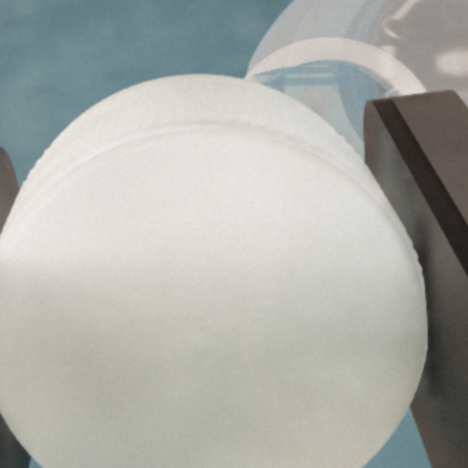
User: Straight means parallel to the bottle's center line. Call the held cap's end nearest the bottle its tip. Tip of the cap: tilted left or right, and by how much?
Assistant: Left by 22°

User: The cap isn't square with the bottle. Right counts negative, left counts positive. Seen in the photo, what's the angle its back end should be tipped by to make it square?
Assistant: 22°

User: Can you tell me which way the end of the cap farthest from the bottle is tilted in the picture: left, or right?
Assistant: Right

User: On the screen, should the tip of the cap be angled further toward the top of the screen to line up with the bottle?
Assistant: No

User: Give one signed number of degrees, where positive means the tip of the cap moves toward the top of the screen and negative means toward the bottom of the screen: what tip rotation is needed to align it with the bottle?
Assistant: -7

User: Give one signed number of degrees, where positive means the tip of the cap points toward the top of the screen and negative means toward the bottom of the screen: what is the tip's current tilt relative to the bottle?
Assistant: 7

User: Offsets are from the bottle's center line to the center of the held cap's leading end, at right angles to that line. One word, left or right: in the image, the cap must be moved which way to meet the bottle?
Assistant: left

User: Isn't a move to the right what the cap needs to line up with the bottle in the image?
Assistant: No
